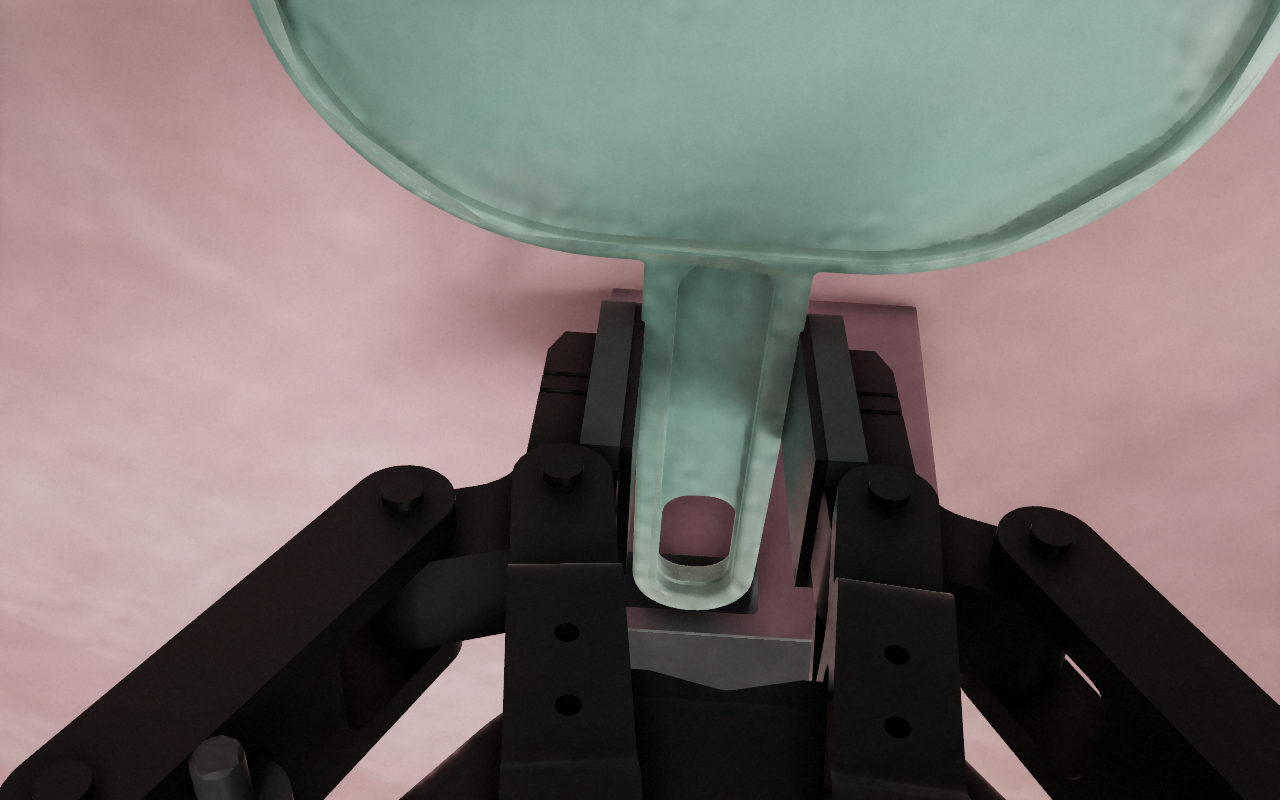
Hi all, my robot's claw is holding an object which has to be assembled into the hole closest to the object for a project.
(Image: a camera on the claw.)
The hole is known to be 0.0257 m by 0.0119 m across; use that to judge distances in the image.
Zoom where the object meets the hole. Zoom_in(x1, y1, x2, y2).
zoom_in(420, 240, 910, 730)
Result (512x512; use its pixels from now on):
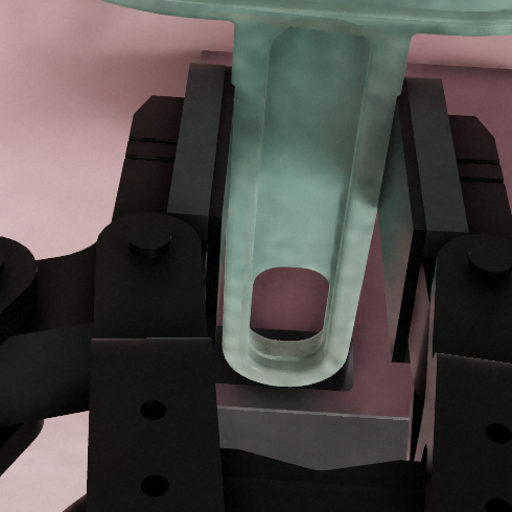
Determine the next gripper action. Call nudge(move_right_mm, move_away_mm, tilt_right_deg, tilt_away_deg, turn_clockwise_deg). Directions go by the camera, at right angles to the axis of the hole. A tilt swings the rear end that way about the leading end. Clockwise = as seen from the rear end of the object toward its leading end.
nudge(-0.2, 4.7, 0, -7, 0)
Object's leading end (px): [281, 371]
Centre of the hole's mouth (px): [281, 358]
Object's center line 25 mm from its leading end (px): [292, 276]
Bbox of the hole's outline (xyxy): [208, 325, 353, 391]
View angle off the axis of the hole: 31.1°
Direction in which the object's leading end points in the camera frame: [-0.04, 0.72, 0.70]
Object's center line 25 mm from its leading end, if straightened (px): [291, 291]
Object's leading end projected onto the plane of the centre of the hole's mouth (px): [279, 381]
